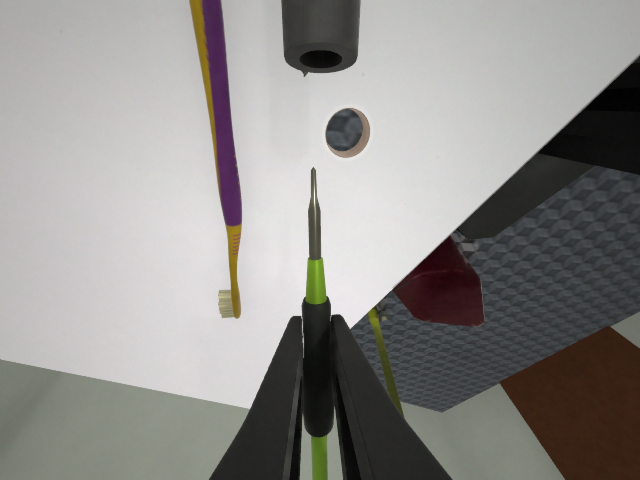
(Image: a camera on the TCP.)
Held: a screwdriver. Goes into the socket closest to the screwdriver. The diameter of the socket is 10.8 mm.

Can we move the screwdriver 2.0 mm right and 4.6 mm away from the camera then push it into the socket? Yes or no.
No. Swing the screwdriver's tail end 9 degrees away from the camera, pivoting on its leading end. Then make that move, and push it straight in.
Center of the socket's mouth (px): (320, 60)
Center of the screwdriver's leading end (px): (313, 166)
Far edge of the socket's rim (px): (320, 68)
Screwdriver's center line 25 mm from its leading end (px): (315, 255)
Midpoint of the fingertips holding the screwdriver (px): (316, 326)
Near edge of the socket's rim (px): (321, 50)
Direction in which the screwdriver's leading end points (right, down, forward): [-0.02, -0.98, -0.19]
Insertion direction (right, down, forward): [0.00, -0.94, -0.35]
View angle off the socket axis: 71 degrees
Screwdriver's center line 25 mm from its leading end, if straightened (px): (314, 250)
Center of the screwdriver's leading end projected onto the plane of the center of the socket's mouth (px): (312, 51)
